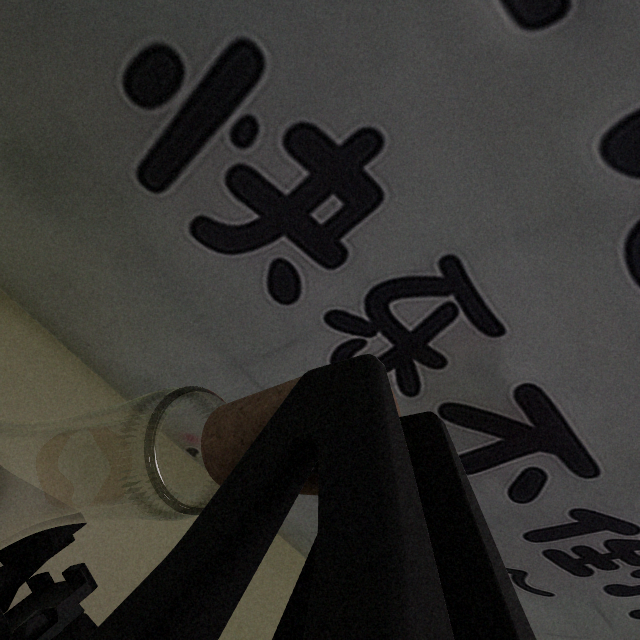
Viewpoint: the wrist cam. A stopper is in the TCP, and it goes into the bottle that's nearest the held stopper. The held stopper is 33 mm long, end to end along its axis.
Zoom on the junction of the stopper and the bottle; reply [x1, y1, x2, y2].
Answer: [110, 350, 300, 540]
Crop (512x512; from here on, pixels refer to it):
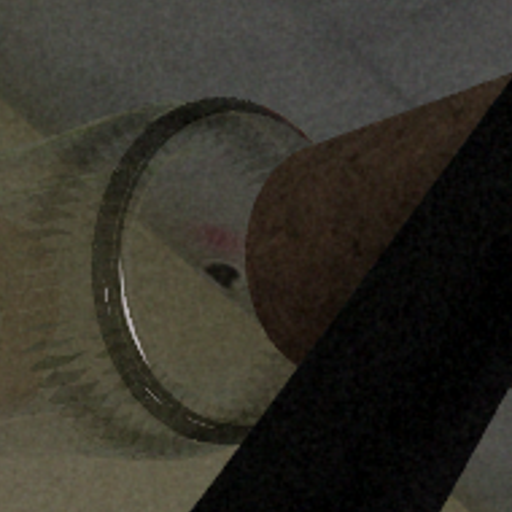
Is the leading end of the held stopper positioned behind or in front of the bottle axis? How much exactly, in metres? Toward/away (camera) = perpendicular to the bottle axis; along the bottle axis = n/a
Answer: in front, 0.0037 m
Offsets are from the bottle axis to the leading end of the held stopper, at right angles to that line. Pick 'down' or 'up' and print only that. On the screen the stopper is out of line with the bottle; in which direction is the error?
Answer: down
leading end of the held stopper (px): [326, 259]
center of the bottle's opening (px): [247, 263]
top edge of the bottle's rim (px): [232, 128]
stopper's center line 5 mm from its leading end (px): [373, 252]
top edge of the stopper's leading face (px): [313, 145]
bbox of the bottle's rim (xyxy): [135, 129, 345, 402]
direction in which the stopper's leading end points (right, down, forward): [-0.78, 0.24, 0.58]
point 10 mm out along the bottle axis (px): [332, 249]
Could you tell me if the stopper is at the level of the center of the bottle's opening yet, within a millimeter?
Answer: no
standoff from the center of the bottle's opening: 0.0131 m
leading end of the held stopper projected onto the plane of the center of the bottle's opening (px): [212, 277]
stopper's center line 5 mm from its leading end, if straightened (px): [374, 251]
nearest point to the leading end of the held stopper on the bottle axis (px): [361, 244]
